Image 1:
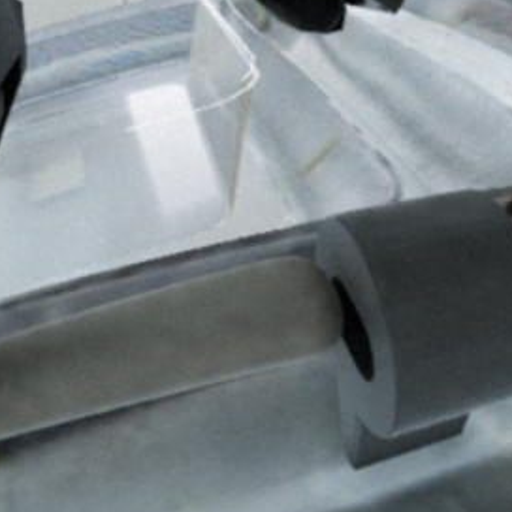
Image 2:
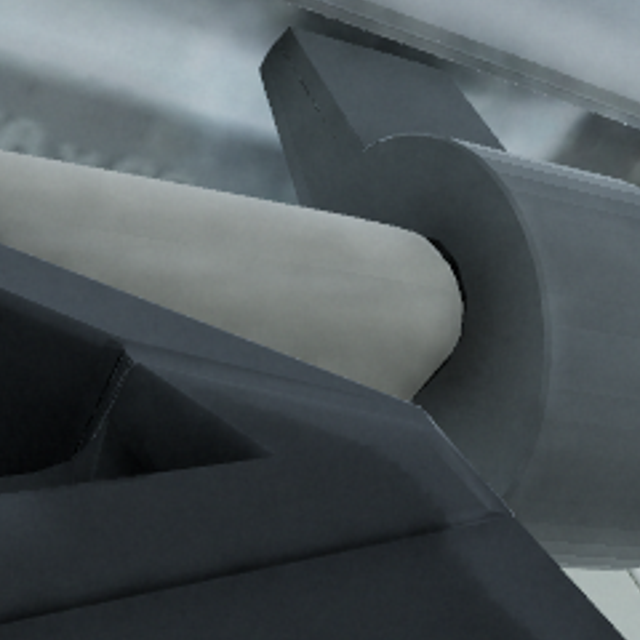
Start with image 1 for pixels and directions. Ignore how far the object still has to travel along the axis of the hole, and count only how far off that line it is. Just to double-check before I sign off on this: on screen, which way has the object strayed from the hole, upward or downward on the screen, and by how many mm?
Upward, 7.3 mm
